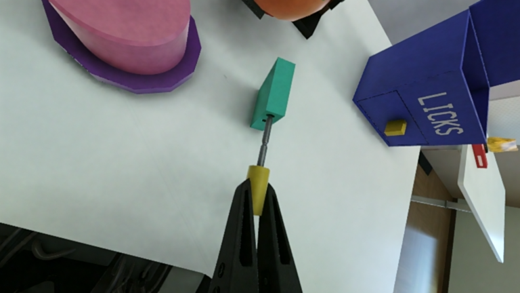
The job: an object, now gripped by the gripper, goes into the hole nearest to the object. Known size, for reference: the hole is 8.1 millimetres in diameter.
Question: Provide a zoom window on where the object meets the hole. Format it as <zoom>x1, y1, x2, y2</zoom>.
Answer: <zoom>220, 60, 320, 160</zoom>
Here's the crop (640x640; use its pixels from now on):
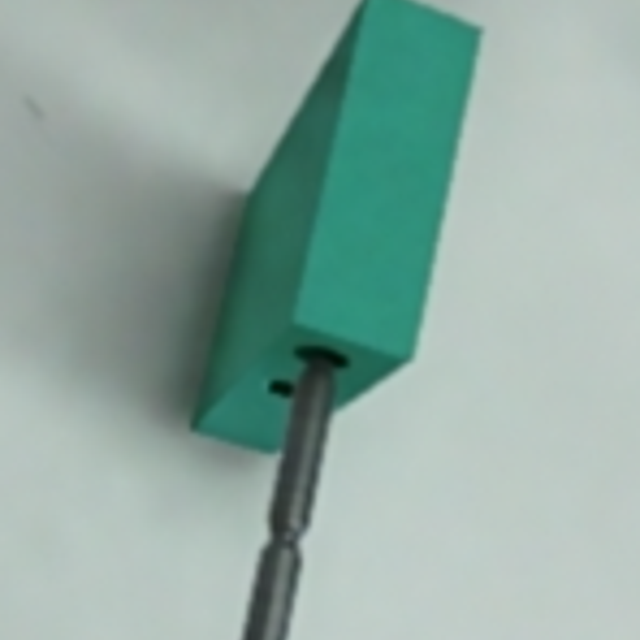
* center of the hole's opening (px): (321, 357)
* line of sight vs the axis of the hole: 69 degrees
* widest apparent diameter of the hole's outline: 57 px
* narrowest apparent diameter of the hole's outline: 20 px

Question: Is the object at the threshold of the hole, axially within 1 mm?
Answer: yes
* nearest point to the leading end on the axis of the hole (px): (320, 363)
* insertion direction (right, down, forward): [0.22, -0.96, 0.16]

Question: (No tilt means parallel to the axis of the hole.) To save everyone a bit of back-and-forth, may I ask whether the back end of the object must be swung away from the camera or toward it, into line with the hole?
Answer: Away
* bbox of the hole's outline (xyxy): [294, 345, 349, 369]
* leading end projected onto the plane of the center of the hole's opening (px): (322, 355)
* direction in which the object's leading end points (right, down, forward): [0.20, -0.94, 0.28]
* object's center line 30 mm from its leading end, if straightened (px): (275, 565)
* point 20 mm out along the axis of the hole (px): (291, 491)
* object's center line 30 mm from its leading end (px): (280, 560)
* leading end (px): (321, 362)
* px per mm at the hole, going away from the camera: 2.5
